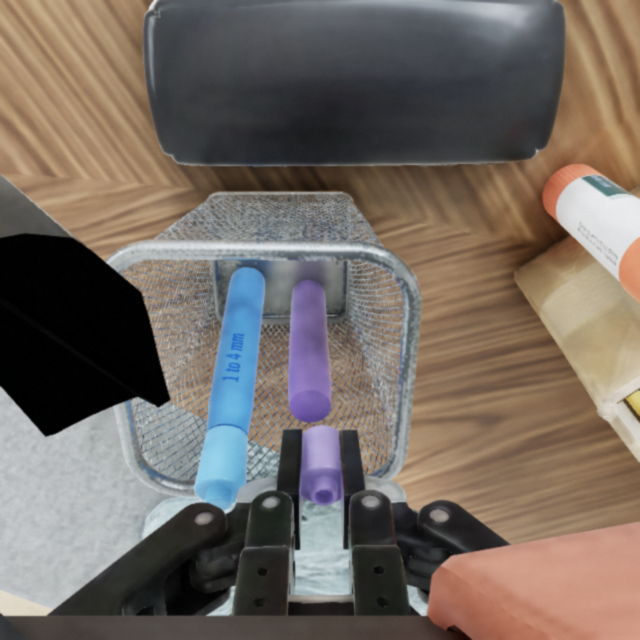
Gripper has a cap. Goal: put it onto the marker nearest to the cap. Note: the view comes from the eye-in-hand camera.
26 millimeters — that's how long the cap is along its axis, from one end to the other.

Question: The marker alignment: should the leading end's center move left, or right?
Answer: Left
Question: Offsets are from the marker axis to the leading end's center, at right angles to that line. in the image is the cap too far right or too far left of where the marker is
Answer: too far right
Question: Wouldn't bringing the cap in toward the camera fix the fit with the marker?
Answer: Yes
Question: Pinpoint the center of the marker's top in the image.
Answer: (310, 406)
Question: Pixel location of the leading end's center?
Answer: (321, 441)
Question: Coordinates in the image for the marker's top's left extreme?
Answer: (288, 406)
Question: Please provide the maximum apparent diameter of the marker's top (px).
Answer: 42
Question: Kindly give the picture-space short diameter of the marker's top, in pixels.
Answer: 33
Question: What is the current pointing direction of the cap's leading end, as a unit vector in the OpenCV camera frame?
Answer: [-0.02, -0.51, 0.86]
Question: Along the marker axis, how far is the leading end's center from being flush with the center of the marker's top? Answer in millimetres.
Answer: 11 mm
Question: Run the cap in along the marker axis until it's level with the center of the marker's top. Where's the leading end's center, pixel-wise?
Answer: (321, 421)
